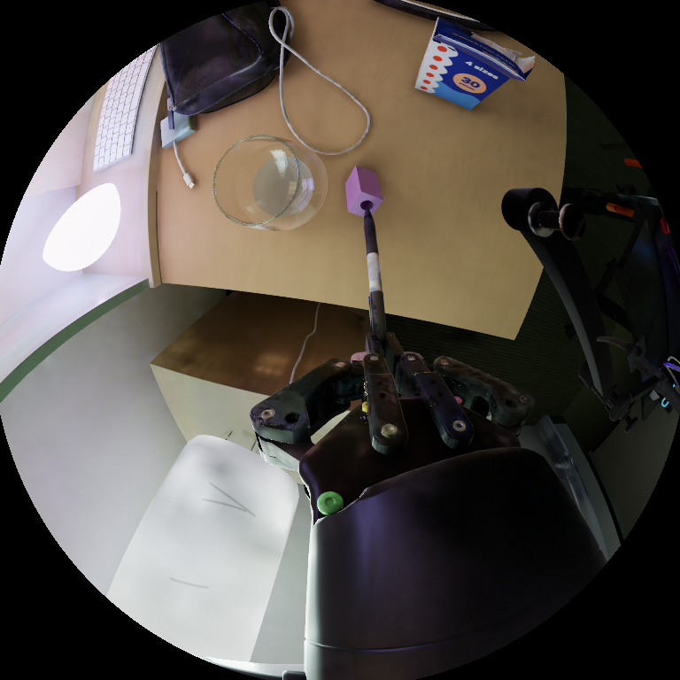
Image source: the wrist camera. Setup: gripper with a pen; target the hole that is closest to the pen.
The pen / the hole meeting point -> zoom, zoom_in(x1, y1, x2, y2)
zoom_in(310, 180, 410, 280)
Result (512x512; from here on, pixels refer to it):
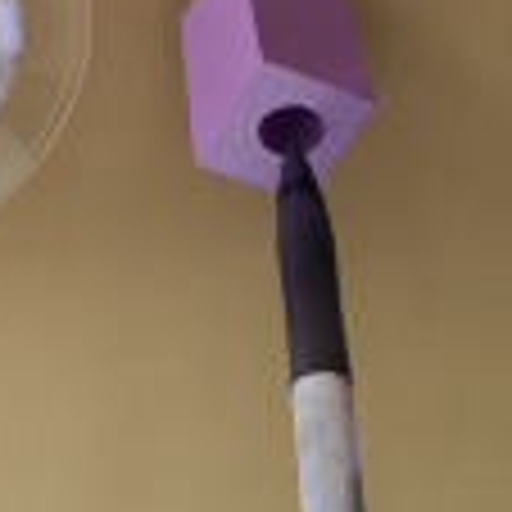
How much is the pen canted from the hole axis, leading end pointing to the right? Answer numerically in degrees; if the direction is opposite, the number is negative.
2
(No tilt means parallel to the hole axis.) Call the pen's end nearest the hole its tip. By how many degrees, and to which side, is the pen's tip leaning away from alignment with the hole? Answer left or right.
2 degrees, right
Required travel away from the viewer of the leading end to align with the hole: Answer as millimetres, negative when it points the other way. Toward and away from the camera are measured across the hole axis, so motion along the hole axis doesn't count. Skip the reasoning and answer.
0
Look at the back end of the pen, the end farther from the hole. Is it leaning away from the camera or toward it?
Away
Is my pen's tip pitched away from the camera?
No.
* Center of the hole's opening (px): (291, 131)
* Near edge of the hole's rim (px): (286, 105)
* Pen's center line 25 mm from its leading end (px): (306, 253)
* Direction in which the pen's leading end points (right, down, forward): [-0.04, -0.98, 0.17]
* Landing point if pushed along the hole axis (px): (290, 132)
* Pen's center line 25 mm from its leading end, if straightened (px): (309, 233)
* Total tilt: 11 deg
